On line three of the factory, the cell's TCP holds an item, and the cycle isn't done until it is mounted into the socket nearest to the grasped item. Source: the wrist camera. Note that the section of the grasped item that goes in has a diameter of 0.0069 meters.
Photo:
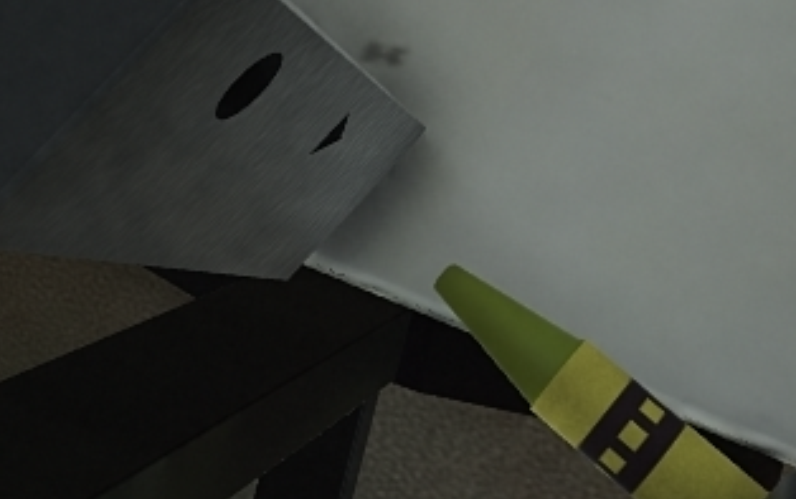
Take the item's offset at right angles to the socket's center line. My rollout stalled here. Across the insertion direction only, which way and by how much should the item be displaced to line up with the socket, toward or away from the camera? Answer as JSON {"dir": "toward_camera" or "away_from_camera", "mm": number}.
{"dir": "toward_camera", "mm": 9.3}
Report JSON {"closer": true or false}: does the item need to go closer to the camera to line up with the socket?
{"closer": true}
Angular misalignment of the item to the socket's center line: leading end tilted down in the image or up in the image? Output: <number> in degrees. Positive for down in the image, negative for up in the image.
3
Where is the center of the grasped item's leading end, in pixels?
(442, 274)
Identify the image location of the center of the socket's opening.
(249, 86)
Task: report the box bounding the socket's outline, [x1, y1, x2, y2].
[215, 52, 282, 120]
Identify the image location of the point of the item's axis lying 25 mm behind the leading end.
(660, 460)
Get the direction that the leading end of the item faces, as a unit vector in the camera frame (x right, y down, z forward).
[-0.76, -0.61, 0.20]
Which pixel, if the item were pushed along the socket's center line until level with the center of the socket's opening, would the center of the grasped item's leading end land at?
(270, 109)
